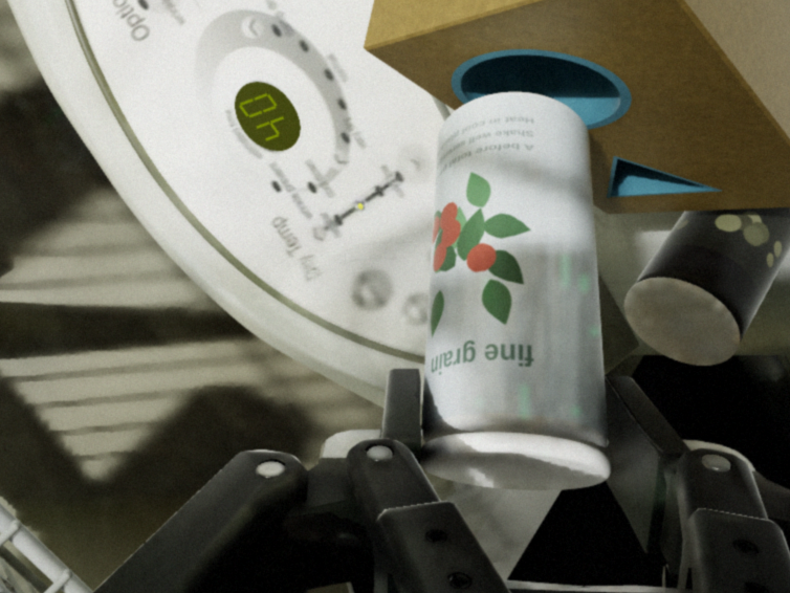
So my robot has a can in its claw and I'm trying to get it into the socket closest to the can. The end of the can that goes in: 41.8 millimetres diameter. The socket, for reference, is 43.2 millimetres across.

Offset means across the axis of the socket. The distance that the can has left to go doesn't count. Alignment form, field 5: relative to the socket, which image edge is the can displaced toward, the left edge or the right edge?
Left edge
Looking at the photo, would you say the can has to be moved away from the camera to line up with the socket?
No
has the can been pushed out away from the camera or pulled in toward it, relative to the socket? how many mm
pushed out away from the camera, 4.3 mm
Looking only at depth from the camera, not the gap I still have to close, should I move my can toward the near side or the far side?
Toward the near side.
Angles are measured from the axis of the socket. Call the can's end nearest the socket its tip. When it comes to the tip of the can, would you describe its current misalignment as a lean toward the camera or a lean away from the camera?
Away
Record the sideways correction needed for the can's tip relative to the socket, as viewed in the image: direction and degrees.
Right, 8°
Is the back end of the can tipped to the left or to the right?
right
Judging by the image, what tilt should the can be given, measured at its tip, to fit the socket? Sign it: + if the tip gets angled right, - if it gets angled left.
8°
